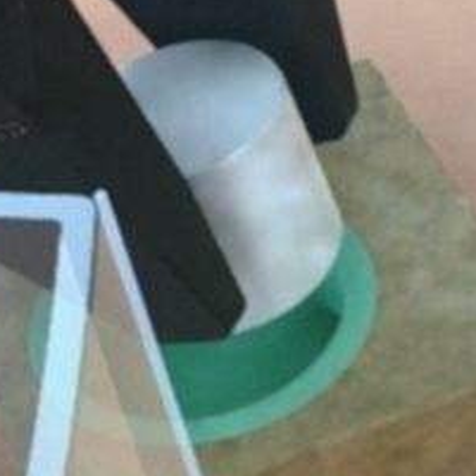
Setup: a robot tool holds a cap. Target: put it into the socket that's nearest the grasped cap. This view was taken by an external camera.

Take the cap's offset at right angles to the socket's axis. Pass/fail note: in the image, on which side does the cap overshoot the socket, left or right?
Right
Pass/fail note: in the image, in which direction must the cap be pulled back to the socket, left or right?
Left
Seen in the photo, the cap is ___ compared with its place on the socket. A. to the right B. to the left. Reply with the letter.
A
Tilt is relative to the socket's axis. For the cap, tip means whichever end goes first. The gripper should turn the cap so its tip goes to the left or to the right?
So the tip goes to the left.
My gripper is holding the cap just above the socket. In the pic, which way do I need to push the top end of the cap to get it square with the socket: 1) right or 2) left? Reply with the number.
1
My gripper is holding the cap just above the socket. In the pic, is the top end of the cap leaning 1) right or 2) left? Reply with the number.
2
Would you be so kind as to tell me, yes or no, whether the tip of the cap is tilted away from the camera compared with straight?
No
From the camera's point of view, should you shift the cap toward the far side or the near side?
The near side
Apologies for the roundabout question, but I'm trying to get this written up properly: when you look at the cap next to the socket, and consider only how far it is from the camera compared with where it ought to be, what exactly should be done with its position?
Move it closer to the camera
